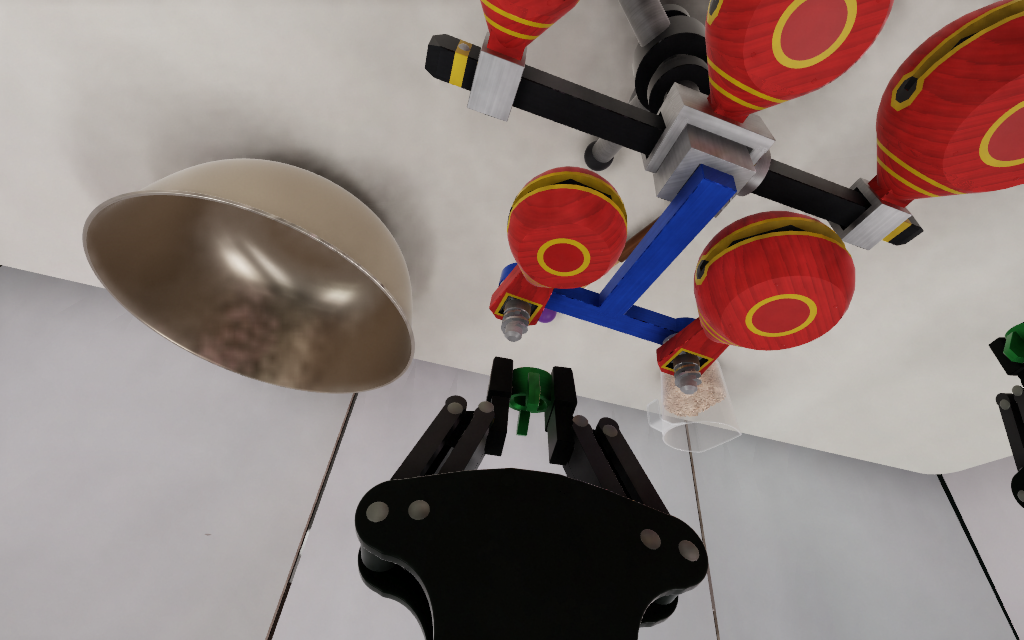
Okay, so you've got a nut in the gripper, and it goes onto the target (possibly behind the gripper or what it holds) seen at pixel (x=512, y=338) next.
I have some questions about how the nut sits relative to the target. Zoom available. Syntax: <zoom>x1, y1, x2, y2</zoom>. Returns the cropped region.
<zoom>460, 290, 610, 440</zoom>
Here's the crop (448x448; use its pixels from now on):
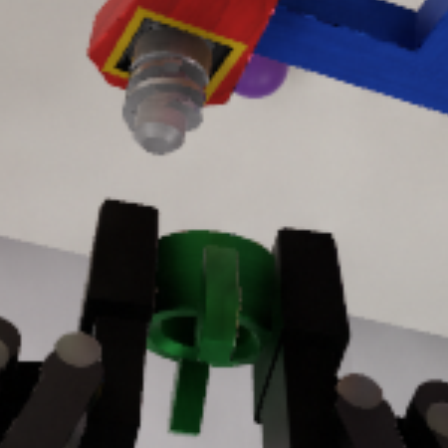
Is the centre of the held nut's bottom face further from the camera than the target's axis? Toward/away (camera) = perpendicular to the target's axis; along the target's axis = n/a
Yes
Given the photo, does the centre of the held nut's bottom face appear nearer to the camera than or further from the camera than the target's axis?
Further
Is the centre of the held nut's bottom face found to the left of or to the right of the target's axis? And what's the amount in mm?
9 mm right
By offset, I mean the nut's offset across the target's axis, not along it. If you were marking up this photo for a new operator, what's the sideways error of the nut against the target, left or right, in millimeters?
Right, 9 mm
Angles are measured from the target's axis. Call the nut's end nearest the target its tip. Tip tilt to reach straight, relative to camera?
4° away from the camera.
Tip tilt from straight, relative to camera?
4° toward the camera.
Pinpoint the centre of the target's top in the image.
[158, 145]
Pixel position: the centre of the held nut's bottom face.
[211, 261]
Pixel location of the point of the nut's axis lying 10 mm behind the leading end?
[204, 332]
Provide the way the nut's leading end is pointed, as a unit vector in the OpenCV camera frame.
[0.12, -0.82, 0.56]
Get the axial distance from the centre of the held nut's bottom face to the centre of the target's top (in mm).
14
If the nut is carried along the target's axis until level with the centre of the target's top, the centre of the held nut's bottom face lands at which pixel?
[220, 173]
